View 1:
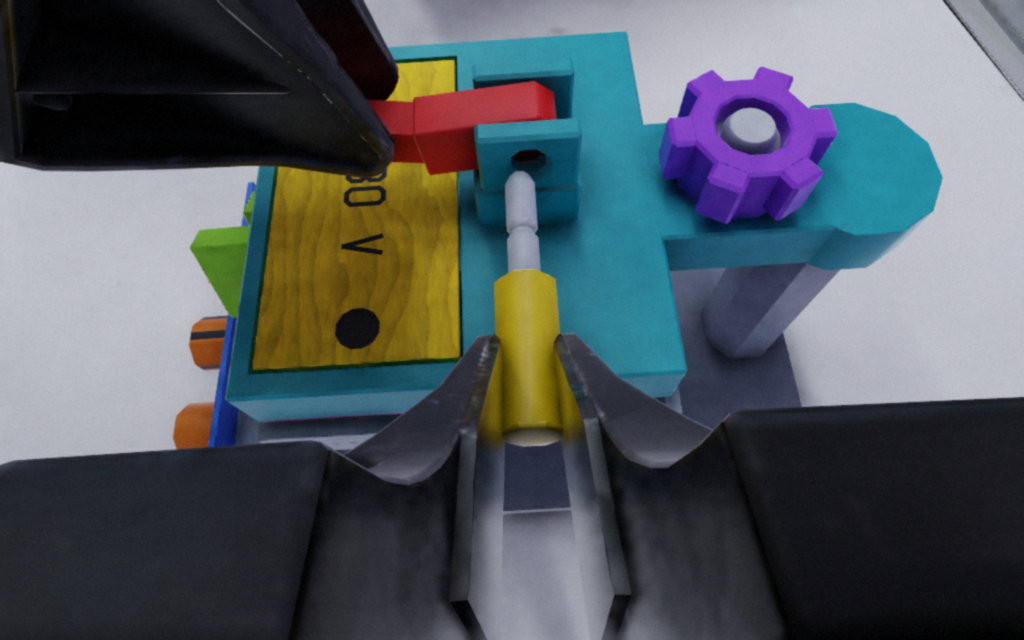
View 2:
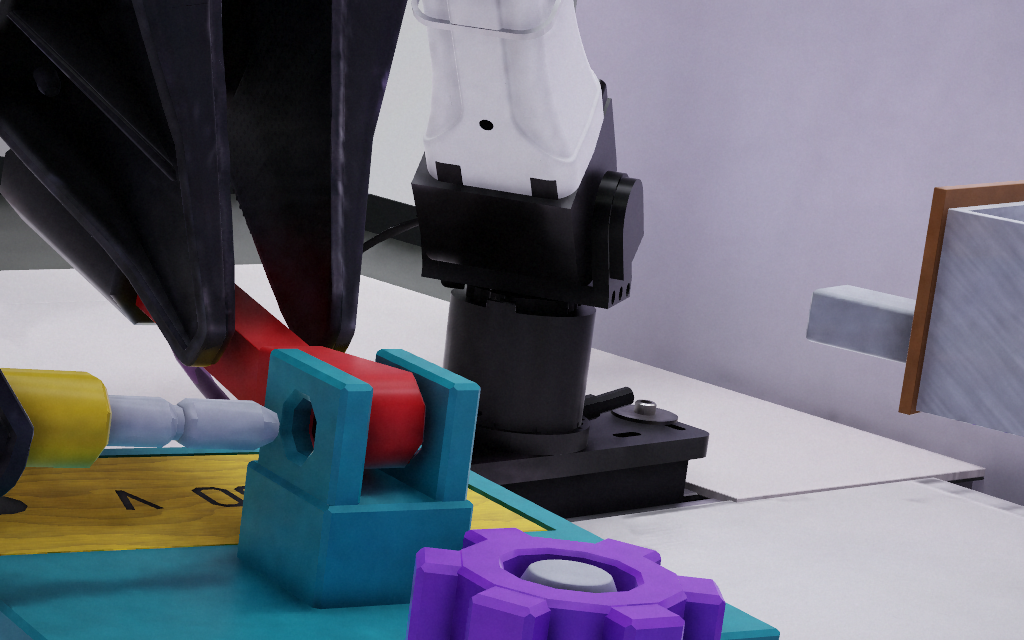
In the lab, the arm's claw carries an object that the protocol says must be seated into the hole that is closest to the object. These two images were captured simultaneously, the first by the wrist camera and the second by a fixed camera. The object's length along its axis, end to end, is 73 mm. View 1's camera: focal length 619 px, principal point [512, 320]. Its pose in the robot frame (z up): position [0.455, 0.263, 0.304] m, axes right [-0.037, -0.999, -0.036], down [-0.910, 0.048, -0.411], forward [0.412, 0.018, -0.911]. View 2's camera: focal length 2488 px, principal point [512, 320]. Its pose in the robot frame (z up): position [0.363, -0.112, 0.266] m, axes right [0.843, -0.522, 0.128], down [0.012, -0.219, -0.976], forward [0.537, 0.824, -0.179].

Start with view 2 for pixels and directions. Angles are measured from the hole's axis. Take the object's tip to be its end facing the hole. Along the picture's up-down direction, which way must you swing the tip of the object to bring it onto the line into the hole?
Upward
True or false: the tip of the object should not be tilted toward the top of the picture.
False
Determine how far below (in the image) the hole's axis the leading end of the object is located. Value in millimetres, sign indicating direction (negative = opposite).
-0.4
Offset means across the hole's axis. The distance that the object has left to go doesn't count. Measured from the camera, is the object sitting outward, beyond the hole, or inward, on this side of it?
Outward
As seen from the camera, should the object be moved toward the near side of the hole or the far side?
near
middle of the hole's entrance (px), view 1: [529, 164]
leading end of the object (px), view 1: [519, 176]
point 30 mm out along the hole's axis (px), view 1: [534, 260]
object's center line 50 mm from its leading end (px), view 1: [528, 343]
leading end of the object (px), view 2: [273, 426]
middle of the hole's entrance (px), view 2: [298, 427]
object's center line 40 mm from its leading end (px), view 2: [57, 418]
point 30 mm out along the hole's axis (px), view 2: [138, 430]
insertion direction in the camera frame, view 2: [0.84, 0.01, 0.54]
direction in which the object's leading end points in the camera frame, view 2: [0.84, 0.05, 0.55]
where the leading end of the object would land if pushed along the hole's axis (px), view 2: [291, 425]
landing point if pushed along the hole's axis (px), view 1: [518, 166]
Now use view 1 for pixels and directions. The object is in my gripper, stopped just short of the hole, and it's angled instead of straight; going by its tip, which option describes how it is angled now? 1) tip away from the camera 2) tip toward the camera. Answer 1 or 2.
1
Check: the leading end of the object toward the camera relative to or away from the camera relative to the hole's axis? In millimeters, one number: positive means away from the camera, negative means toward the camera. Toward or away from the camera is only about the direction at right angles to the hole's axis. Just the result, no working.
0.4
